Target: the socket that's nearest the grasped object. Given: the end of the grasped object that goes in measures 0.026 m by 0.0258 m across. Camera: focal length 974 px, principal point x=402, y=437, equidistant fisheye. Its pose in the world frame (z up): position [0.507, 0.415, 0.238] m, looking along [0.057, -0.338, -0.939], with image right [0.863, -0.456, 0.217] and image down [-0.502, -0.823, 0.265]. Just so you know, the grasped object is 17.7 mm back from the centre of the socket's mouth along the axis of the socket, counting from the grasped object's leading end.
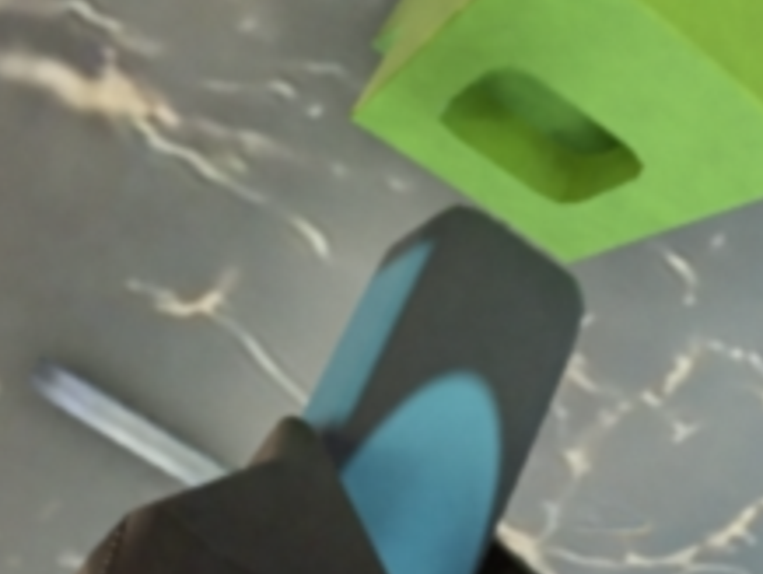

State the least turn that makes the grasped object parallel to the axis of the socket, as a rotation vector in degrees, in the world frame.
[3, -5, 1]
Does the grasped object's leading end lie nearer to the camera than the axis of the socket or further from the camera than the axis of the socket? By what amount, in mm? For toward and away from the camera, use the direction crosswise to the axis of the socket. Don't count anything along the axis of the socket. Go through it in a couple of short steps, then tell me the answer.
Leading end at x=494, y=256, socket at x=537, y=141
Gap along the axis ≈ 17.7 mm
Pushed straight in, it lands at x=541, y=161
Its miss has a component of 16.4 px further from the camera
Scale that way ≈ 3.28 px/mm
Offset = 16.4 / 3.28 = 5.0 mm
=> 5.0 mm further
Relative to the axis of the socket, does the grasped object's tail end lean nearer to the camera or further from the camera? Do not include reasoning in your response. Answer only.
nearer
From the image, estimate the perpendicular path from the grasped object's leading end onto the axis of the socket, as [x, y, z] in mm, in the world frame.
[-0.5, 3.6, 3.9]
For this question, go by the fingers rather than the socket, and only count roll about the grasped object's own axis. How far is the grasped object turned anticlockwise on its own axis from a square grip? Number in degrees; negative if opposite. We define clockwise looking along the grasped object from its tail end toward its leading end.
0
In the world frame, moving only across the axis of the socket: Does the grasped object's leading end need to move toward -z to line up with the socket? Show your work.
Move to the right ≈ -1.9 mm, along [0.55, -0.77, 0.31]
Move further from the camera ≈ -5.0 mm, along [-0.11, -0.43, -0.89]
z: -1.9 × 0.31 + -5.0 × -0.89 = 3.9 mm
=> no
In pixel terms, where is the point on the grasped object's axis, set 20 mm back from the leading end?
x=440, y=372
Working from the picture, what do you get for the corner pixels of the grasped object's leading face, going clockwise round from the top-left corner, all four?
x=399, y=234, x=466, y=187, x=596, y=281, x=517, y=314
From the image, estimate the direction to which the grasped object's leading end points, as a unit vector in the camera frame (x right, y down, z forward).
[0.41, -0.87, 0.29]
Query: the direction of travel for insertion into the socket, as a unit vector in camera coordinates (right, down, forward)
[0.43, -0.88, 0.20]
